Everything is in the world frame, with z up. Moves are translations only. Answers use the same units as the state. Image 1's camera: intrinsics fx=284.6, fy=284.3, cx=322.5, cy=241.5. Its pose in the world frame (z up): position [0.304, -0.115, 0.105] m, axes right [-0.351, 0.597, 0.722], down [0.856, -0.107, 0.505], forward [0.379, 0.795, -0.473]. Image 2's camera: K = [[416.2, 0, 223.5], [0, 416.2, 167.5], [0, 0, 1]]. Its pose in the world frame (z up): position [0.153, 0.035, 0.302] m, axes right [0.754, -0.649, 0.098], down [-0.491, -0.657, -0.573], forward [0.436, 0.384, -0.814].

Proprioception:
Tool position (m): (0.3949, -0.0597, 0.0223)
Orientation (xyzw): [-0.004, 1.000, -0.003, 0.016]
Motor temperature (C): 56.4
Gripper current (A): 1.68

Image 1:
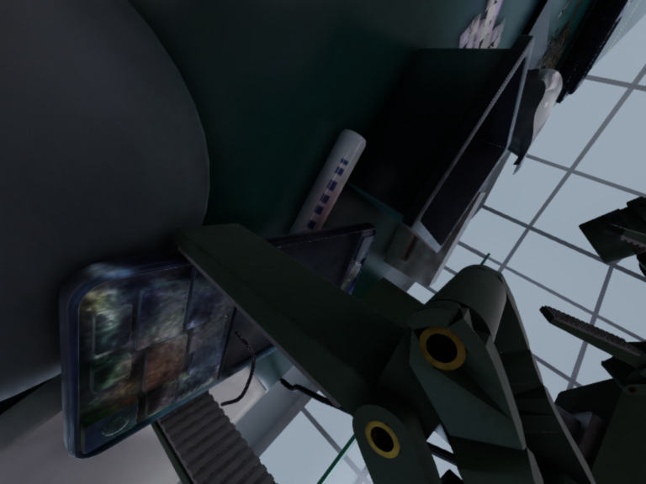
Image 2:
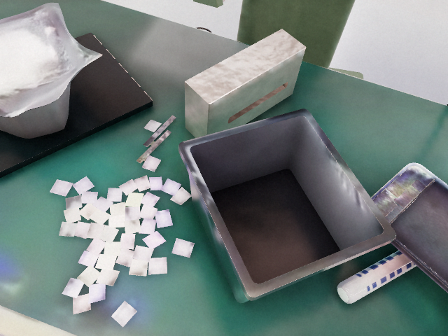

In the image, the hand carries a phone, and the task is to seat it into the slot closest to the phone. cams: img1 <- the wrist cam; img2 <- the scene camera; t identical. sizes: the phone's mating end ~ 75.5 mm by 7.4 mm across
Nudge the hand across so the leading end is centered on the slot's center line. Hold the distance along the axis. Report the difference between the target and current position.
(-0.0162, 0.0000, -0.0071)
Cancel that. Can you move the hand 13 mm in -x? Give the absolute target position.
(0.3819, -0.0597, 0.0223)
